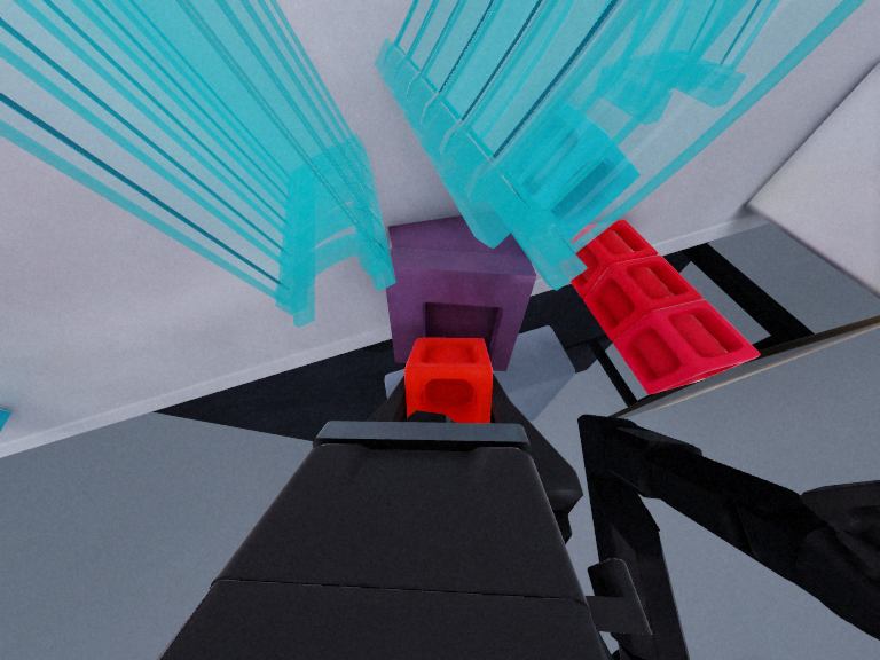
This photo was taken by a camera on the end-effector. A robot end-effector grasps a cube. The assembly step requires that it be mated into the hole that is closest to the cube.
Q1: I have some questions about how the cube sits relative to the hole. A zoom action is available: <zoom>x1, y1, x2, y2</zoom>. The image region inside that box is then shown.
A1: <zoom>370, 310, 570, 510</zoom>
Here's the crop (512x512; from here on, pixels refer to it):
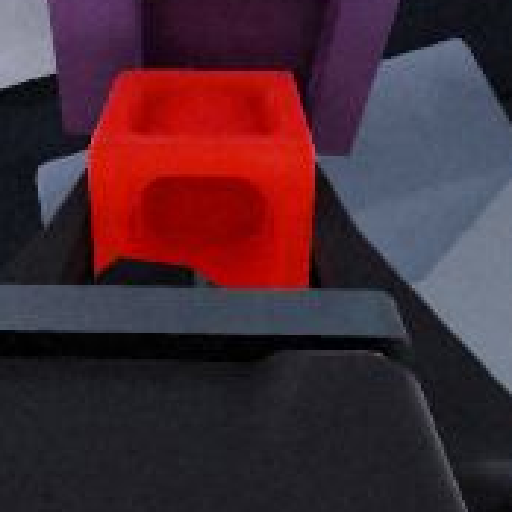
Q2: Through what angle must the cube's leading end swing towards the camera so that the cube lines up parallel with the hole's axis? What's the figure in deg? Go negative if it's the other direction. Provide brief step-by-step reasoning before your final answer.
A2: If it were straight, the cube would be seen about 50° from end-on
It's seen about 27° from end-on
Its rear end leans 50 - 27 = 23° nearer to the camera, so its leading end points further from the camera
Final answer: +23
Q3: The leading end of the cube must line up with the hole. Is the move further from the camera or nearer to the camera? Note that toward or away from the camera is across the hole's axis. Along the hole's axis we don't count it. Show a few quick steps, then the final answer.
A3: Leading end at (205, 146), hole at (229, 62)
Gap along the axis ≈ 12.2 mm
Pushed straight in, it lands at (207, 112)
Its miss has a component of 50.9 px further from the camera
Scale that way ≈ 2.64 px/mm
Offset = 50.9 / 2.64 = 19.3 mm
Final answer: Nearer
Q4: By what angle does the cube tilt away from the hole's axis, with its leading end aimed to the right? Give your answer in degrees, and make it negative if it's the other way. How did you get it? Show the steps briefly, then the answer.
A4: Leading end at (205, 146)
30 mm back along its center line: (202, 209)
If it were straight, that would be at (199, 246)
The difference has a component of 2.1 px to the right
At about 4.43 px/mm, that's 2.1 / 4.43 = 0.5 mm
Its rear end leans asin(0.5 / 30) = 1° that way, so its leading end points to the left
Final answer: -1
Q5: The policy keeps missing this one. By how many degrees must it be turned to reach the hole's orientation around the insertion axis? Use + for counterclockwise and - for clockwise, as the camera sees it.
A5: -4°
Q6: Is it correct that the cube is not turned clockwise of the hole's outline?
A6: Yes
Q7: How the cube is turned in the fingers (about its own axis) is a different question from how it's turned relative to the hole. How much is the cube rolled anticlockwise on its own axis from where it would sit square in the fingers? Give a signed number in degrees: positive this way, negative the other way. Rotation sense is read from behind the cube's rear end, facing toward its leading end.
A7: -1
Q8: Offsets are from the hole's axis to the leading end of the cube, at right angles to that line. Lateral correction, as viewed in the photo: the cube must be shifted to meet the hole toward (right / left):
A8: Right
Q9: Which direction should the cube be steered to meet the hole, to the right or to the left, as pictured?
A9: It should be steered to the right.
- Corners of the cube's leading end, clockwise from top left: (118, 67), (292, 68), (286, 219), (126, 216)
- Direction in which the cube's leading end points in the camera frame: [0.06, -0.33, 0.94]
